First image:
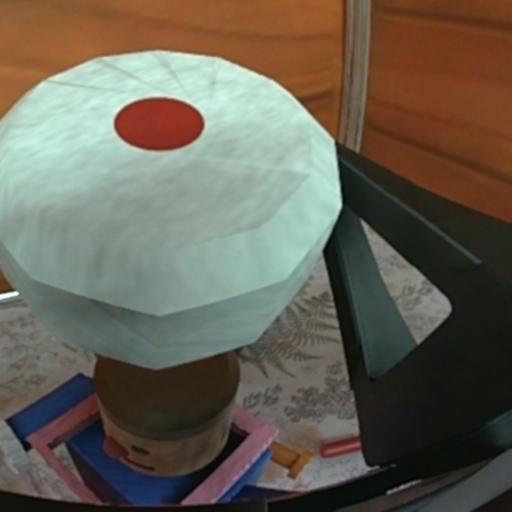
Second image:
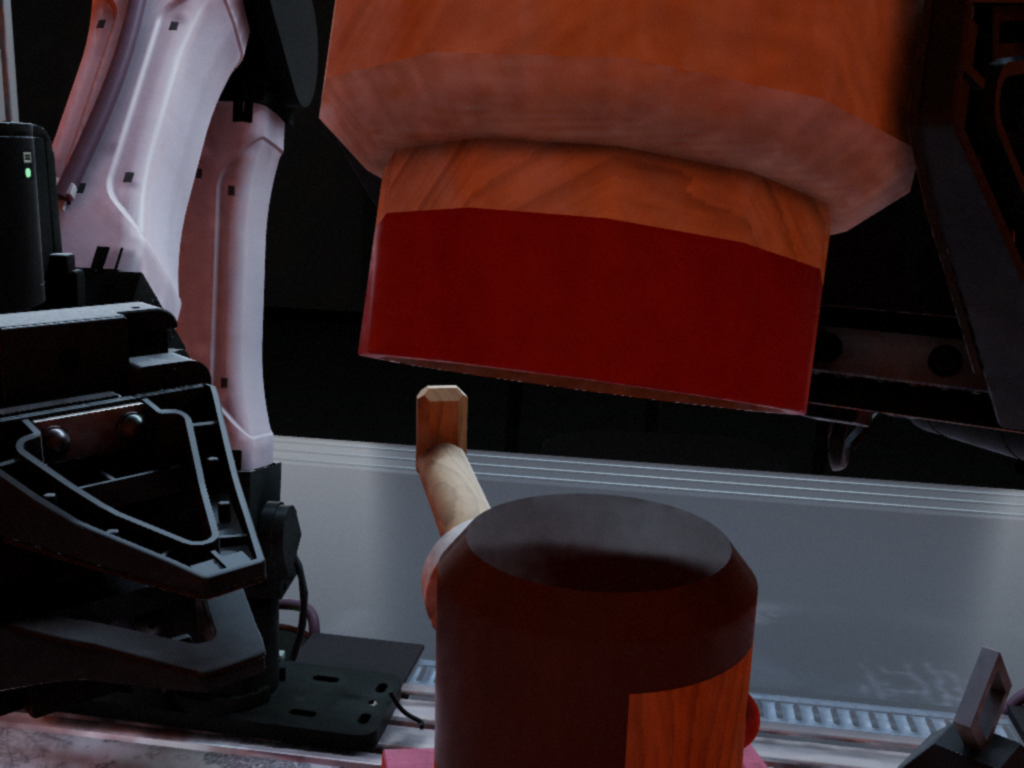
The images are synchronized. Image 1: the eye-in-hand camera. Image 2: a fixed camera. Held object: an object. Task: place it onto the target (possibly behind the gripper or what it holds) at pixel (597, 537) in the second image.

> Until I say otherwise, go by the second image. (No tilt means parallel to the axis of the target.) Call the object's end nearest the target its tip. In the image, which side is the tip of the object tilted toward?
Left
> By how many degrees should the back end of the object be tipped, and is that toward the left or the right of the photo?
4.8°, toward the left.
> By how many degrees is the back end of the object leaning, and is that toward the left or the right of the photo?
4.8°, toward the right.
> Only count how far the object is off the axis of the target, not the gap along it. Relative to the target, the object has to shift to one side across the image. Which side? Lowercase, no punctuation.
right
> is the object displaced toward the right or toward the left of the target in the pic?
toward the left
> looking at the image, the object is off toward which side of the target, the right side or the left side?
the left side
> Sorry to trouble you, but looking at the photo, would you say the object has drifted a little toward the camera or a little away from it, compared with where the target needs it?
toward
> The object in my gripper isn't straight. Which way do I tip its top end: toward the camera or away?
Toward the camera.
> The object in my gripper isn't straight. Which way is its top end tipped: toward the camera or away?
Away from the camera.
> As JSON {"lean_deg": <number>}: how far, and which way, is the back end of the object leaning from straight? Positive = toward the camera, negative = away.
{"lean_deg": -14.9}
